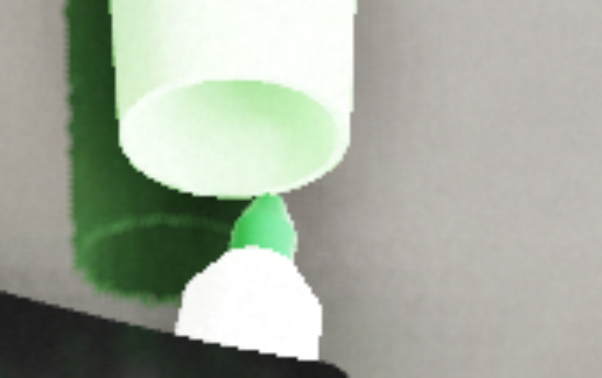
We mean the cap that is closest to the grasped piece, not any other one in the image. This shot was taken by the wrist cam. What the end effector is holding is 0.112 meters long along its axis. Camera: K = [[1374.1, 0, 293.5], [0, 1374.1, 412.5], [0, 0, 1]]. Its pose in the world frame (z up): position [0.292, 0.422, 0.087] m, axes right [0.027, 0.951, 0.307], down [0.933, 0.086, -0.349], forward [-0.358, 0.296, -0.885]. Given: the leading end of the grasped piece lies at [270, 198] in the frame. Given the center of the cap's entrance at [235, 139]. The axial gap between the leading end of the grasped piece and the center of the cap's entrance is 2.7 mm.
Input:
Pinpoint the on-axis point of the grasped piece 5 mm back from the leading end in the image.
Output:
[260, 257]
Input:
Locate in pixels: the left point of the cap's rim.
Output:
[129, 141]
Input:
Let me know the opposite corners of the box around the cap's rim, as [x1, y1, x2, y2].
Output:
[130, 79, 338, 192]
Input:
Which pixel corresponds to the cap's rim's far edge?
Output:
[237, 193]
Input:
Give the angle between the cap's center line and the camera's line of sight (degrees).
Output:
58°
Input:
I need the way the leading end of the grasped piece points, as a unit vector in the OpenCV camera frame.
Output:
[0.13, -0.87, 0.47]
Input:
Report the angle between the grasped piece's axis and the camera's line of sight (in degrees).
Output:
53°
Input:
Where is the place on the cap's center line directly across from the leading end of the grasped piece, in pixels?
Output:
[235, 174]
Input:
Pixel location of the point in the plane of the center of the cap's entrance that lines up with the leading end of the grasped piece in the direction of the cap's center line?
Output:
[269, 164]
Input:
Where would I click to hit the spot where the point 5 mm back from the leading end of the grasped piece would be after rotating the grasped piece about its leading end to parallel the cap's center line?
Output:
[272, 262]
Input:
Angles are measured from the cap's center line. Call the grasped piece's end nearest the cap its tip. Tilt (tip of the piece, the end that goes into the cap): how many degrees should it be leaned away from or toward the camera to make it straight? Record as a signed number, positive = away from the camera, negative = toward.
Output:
-7°
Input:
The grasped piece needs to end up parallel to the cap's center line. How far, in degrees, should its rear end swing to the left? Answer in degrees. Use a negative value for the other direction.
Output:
-9
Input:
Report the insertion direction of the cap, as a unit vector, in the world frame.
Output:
[-1.00, 0.00, 0.00]
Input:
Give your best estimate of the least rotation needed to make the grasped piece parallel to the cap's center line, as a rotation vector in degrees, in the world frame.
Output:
[0, 4, 11]
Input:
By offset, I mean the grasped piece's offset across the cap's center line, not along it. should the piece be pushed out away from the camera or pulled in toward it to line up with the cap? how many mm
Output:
pulled in toward the camera, 3.3 mm
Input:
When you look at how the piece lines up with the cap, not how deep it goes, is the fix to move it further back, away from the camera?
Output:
No
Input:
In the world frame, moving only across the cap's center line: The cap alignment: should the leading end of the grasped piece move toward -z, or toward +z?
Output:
+z
